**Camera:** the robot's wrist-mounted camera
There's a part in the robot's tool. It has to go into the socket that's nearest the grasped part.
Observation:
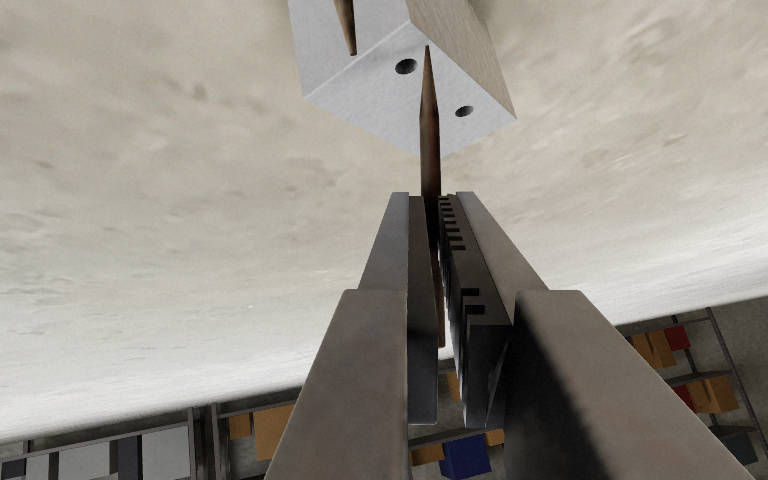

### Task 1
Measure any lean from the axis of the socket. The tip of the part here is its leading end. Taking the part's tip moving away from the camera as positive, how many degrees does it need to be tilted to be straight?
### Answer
11°
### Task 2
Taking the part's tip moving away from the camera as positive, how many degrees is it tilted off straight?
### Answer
-11°
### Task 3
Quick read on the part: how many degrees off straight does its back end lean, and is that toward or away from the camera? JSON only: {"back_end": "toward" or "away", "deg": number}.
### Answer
{"back_end": "away", "deg": 11}
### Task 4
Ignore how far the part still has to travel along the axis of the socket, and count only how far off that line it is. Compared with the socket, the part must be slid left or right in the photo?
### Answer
Left
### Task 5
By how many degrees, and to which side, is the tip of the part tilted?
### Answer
13° to the right
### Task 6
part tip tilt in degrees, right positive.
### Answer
13
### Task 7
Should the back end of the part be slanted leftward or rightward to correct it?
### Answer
It should be slanted rightward.
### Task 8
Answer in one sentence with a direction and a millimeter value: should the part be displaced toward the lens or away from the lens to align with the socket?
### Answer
It should be displaced 5.0 mm away from the lens.
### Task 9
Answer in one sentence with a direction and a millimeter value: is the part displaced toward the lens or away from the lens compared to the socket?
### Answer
It is displaced 5.0 mm toward the lens.
